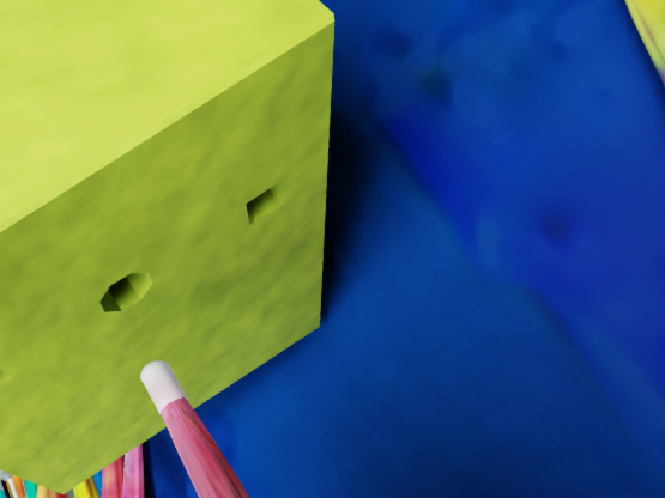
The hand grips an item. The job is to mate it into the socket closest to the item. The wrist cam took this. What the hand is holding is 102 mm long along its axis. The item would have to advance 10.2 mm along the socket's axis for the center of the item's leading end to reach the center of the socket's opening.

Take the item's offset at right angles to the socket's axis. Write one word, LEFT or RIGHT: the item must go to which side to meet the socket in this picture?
RIGHT

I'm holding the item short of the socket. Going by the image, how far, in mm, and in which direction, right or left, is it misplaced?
3.0 mm, left

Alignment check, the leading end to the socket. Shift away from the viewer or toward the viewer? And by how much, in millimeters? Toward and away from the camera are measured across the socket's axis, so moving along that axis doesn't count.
Toward, 7.0 mm

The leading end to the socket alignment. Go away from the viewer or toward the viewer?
Toward

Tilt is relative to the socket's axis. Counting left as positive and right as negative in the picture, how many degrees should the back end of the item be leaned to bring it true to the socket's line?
-4°

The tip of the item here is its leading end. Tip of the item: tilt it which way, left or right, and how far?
4° to the left

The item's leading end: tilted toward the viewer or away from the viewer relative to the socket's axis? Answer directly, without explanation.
Away

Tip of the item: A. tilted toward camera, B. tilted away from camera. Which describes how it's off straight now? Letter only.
B
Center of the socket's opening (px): [126, 292]
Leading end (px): [151, 365]
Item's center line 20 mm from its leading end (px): [209, 471]
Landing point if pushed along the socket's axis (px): [122, 319]
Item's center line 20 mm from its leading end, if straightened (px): [217, 468]
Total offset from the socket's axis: 7.6 mm
